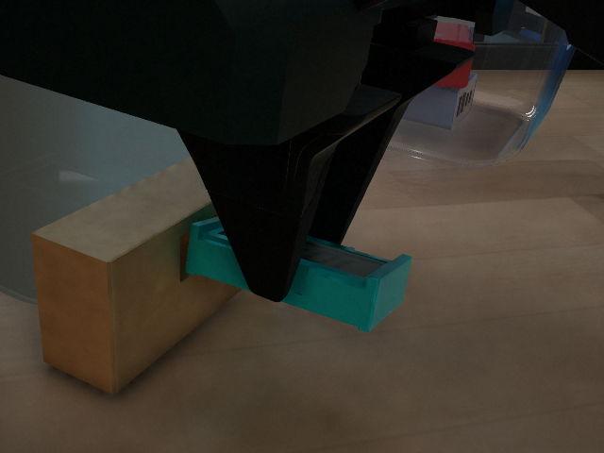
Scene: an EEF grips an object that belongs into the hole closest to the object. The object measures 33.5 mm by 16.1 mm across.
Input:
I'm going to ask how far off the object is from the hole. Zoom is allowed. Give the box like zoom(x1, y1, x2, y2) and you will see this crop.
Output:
zoom(140, 60, 490, 410)
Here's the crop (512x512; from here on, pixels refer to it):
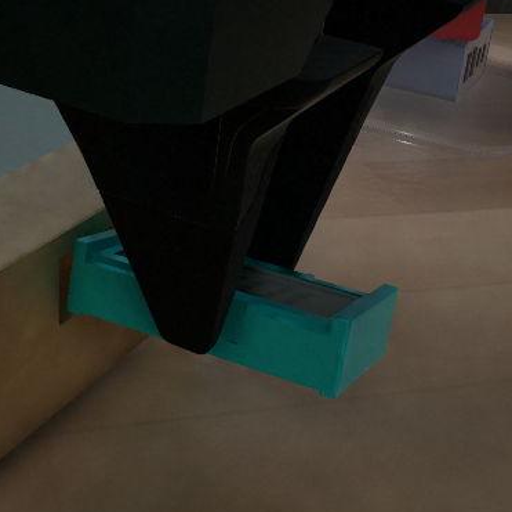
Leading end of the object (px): (111, 262)
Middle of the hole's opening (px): (104, 262)
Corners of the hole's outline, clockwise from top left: (59, 258), (146, 204), (142, 266), (58, 326)
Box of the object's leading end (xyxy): [64, 218, 152, 311]
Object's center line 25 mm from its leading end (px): (208, 291)
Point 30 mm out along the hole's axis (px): (219, 302)
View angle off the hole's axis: 61°
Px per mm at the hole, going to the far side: 2.1
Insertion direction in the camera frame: [-0.88, -0.28, 0.38]
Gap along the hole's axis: 2 mm
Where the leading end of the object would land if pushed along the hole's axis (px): (104, 259)

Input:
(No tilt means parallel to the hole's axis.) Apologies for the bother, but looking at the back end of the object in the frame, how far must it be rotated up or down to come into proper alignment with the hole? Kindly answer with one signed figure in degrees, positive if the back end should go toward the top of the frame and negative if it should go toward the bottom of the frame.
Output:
-2°

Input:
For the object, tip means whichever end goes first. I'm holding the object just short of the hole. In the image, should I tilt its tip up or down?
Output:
Up

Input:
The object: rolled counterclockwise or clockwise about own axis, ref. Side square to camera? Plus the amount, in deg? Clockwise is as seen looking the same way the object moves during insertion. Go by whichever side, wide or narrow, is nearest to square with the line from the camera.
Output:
Counterclockwise, 18°

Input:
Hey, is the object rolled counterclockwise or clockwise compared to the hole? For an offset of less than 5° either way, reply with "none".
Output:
Clockwise

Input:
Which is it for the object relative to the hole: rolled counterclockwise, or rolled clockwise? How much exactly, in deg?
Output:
Clockwise, 13°

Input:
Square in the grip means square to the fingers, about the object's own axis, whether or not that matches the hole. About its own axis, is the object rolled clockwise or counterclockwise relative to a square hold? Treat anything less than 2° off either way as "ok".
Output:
Clockwise
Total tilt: 2°
